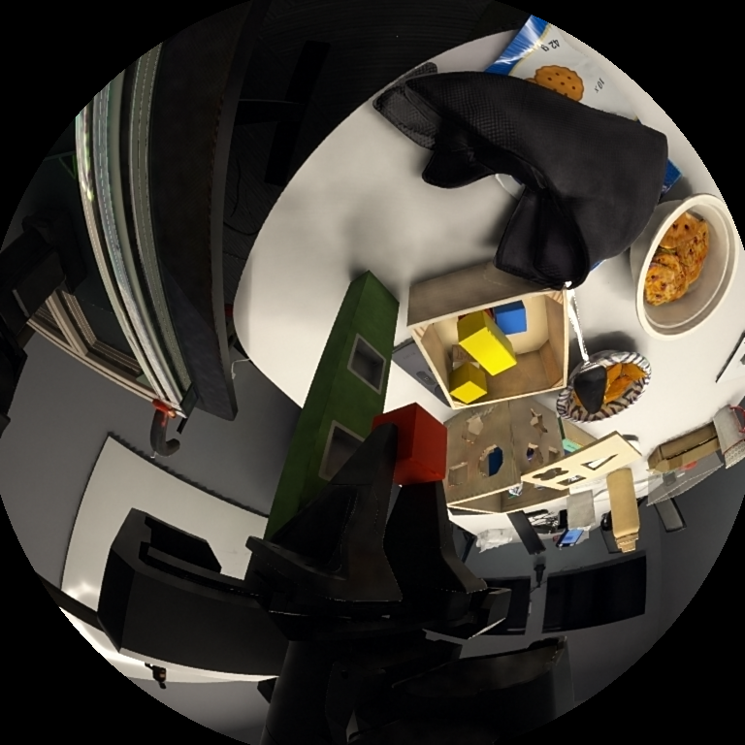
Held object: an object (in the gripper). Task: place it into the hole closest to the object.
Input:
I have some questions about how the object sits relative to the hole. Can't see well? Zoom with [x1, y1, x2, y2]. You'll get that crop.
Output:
[310, 370, 500, 560]
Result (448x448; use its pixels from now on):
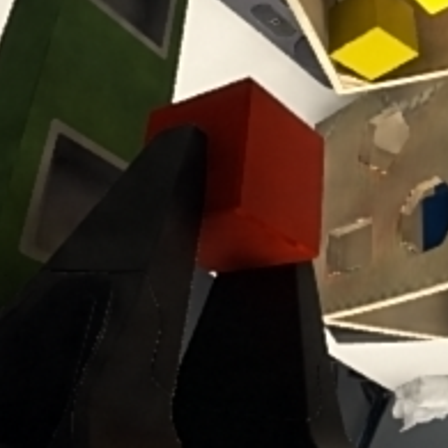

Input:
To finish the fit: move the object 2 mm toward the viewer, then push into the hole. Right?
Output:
Not yet. Tilt the object's back end 2° away from the viewer, pivoting on its leading end. Then make that move, and guide it straight in.

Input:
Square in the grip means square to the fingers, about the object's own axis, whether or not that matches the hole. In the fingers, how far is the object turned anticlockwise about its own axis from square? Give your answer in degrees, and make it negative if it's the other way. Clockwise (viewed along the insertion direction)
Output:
-1

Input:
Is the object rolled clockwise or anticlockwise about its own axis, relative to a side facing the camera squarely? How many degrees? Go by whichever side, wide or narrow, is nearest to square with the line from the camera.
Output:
clockwise, 32°

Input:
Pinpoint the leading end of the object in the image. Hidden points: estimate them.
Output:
(181, 194)

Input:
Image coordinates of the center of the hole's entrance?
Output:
(89, 209)

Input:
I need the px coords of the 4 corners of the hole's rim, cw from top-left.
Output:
(58, 130), (138, 179), (119, 283), (29, 244)

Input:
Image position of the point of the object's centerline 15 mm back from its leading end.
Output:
(237, 181)

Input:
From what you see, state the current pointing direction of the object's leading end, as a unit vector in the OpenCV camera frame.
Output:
[-0.71, 0.35, 0.61]

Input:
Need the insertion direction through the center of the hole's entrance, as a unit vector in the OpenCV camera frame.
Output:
[-0.75, 0.32, 0.58]

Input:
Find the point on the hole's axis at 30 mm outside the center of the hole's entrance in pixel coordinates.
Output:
(186, 193)

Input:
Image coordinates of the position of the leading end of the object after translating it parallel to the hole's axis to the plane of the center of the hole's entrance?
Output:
(94, 209)
